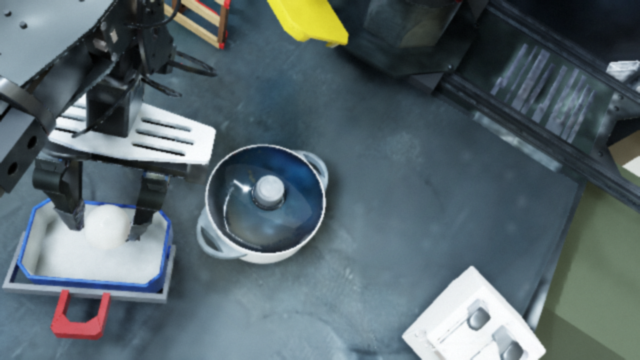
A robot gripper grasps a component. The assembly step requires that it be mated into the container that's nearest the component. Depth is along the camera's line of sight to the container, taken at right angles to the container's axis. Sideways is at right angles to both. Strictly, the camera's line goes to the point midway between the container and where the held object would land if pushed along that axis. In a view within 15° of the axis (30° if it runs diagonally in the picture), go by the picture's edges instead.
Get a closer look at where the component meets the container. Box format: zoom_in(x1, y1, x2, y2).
zoom_in(0, 90, 270, 360)
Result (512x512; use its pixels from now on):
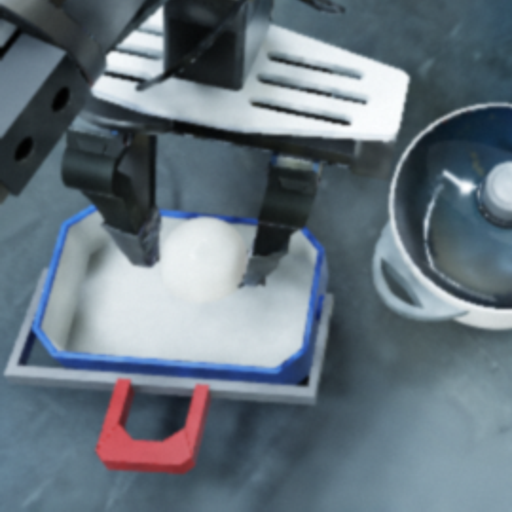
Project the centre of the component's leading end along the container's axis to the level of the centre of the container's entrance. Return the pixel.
[208, 278]
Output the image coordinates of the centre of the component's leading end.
[204, 269]
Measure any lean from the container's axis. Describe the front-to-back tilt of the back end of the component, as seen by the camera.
Leaning away from the camera
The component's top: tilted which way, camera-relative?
Away from the camera.
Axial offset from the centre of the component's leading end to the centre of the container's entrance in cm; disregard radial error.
Hard to tell from this far: probably 0.00 to 2.50 cm. A closer look would help.
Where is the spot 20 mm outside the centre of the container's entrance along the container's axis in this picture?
[176, 273]
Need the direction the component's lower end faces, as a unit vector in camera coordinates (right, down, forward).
[-0.28, 0.65, 0.70]
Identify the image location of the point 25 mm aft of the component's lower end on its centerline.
[203, 237]
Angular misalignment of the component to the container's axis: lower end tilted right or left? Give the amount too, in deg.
left, 14°
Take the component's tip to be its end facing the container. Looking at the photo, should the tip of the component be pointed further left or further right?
It should be pointed further right.
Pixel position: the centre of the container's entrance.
[184, 286]
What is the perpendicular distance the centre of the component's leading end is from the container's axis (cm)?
1.13 cm
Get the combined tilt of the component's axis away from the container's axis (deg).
18°
